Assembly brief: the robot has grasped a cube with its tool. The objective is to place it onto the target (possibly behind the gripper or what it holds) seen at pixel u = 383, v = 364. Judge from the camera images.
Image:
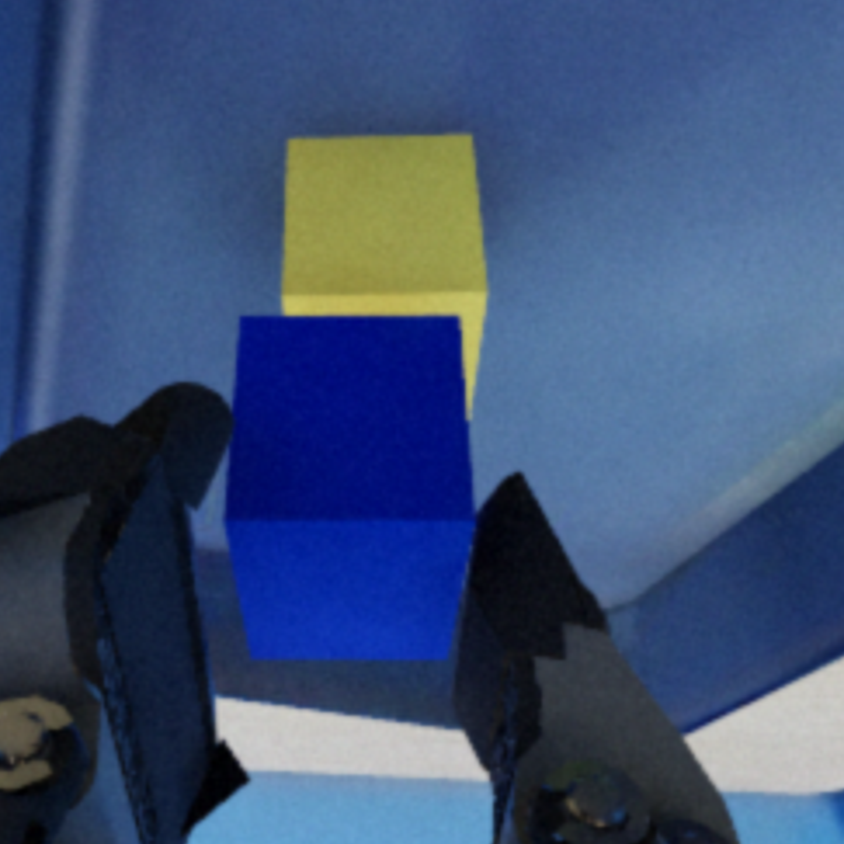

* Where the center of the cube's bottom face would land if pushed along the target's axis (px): (349, 349)
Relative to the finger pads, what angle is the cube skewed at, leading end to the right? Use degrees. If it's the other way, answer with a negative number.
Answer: -1
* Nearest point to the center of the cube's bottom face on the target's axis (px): (383, 421)
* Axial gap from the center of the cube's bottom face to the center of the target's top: 10 mm
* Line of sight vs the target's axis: 50°
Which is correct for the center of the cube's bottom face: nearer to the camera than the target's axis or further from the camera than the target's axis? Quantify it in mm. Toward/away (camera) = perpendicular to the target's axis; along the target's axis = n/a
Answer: 3 mm nearer
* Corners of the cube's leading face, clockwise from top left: (239, 316), (460, 314), (437, 481), (261, 481)
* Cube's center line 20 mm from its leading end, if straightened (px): (348, 532)
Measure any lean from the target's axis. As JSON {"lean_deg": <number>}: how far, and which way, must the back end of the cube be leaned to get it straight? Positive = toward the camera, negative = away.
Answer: {"lean_deg": -2}
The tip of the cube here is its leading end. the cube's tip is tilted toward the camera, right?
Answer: no
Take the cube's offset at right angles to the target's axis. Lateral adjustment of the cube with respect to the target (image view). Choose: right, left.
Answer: Right
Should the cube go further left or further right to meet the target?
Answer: right
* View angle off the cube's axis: 51°
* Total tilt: 2°
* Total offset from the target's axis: 6 mm
